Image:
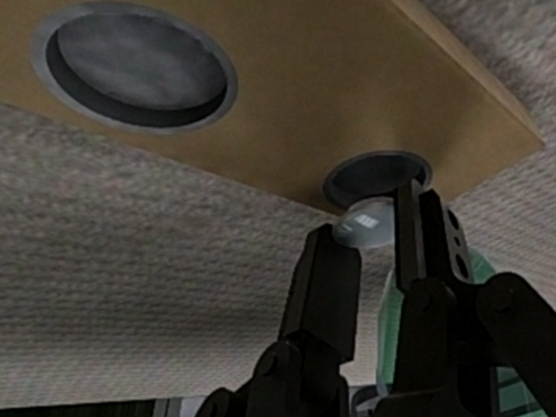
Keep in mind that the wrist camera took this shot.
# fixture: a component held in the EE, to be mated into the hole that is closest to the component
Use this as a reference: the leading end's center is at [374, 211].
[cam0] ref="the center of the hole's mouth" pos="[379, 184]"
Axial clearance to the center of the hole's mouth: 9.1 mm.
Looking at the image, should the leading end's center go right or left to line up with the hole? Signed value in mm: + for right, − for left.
3.1
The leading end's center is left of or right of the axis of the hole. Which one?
Left
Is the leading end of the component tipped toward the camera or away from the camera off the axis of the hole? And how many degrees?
Toward, 1.7°
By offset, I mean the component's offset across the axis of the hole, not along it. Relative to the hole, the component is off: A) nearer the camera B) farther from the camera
B
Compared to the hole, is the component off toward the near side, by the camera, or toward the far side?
Toward the far side, 2.1 mm.
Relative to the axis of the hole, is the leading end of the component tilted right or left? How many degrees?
Left, 1.1°
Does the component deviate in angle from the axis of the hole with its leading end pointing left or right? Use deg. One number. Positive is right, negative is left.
-1.1
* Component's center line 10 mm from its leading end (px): [378, 238]
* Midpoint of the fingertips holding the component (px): [376, 235]
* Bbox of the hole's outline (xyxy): [330, 154, 425, 209]
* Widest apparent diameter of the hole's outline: 97 px
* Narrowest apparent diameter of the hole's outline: 52 px
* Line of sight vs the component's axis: 62.6°
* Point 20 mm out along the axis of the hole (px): [387, 236]
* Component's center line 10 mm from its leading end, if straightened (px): [378, 238]
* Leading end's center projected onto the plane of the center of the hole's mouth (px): [370, 189]
